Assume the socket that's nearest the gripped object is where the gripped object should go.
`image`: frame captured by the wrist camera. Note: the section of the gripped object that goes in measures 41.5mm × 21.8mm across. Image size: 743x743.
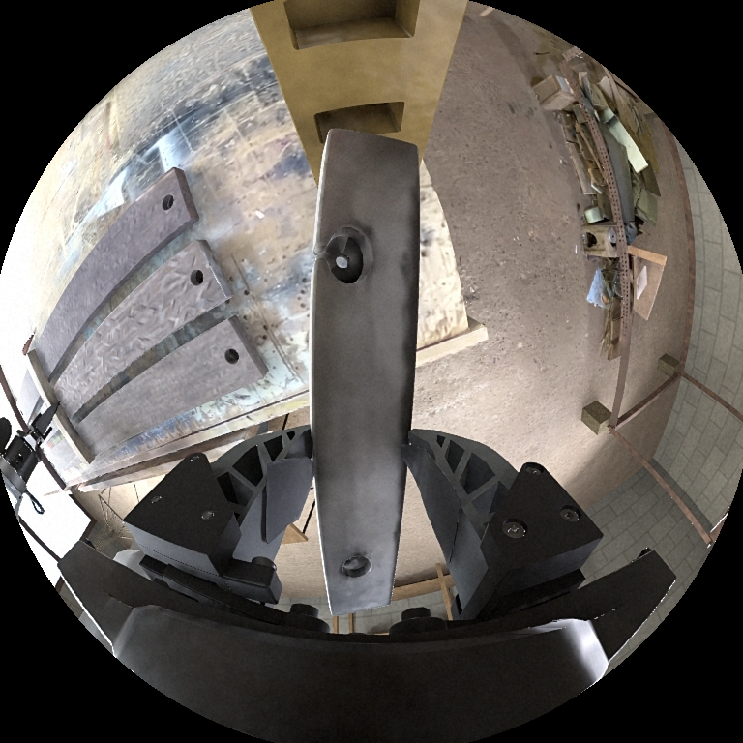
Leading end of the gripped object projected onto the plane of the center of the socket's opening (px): (360, 121)
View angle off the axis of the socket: 43°
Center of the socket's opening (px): (360, 121)

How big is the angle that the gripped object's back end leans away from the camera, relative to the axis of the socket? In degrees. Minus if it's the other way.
1
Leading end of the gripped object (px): (368, 145)

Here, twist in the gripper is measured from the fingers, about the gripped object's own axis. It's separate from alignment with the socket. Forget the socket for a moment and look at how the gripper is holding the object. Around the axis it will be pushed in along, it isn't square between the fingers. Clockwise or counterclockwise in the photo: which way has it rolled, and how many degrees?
clockwise, 16 degrees

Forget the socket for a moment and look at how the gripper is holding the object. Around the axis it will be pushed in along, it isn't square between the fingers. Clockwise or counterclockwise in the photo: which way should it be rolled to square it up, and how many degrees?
counterclockwise, 16 degrees

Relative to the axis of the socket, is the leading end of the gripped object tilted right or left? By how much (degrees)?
Right, 14°
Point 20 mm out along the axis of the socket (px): (368, 146)
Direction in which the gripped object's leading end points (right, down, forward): [0.02, -0.98, -0.18]

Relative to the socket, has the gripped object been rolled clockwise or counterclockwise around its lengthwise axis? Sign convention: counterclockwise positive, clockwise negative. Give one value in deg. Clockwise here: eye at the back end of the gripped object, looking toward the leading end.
-16

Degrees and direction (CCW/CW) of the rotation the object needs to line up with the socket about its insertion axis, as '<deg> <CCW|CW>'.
16 CCW
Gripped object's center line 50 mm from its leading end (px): (365, 236)
